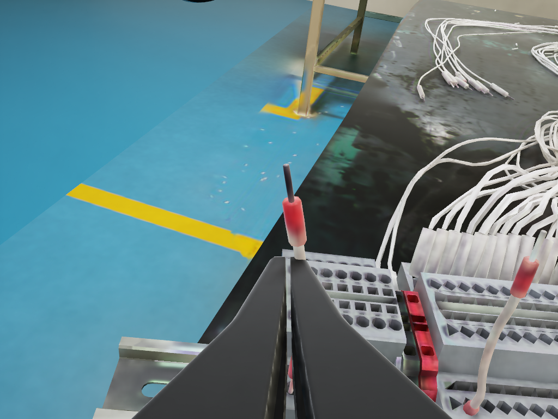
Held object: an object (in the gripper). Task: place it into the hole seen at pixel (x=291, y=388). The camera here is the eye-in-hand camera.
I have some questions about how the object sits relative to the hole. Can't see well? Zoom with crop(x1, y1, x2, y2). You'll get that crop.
crop(230, 299, 350, 419)
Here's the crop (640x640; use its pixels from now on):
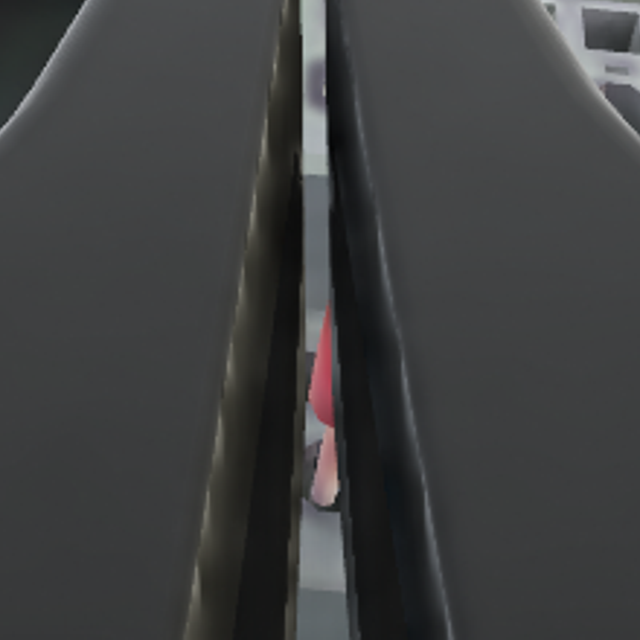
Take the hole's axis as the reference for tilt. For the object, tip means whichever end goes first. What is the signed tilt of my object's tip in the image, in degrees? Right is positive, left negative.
8°
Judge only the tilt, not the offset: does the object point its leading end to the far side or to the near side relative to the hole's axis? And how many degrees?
6° to the far side
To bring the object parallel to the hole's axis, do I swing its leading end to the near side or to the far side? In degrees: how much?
6° to the near side
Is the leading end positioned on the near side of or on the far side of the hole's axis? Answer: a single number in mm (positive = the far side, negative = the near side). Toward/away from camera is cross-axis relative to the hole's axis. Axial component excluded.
-2.4
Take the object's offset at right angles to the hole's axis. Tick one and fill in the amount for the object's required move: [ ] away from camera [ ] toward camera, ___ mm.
Away from camera, 2.4 mm
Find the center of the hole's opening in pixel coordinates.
(329, 476)
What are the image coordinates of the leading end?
(325, 496)
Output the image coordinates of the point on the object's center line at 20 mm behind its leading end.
(315, 263)
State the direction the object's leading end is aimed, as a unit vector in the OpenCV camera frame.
[0.04, 0.79, 0.61]
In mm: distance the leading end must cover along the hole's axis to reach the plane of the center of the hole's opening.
1.5 mm
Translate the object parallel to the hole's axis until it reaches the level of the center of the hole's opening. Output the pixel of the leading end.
(322, 513)
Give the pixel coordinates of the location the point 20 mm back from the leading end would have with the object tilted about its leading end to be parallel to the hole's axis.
(374, 240)
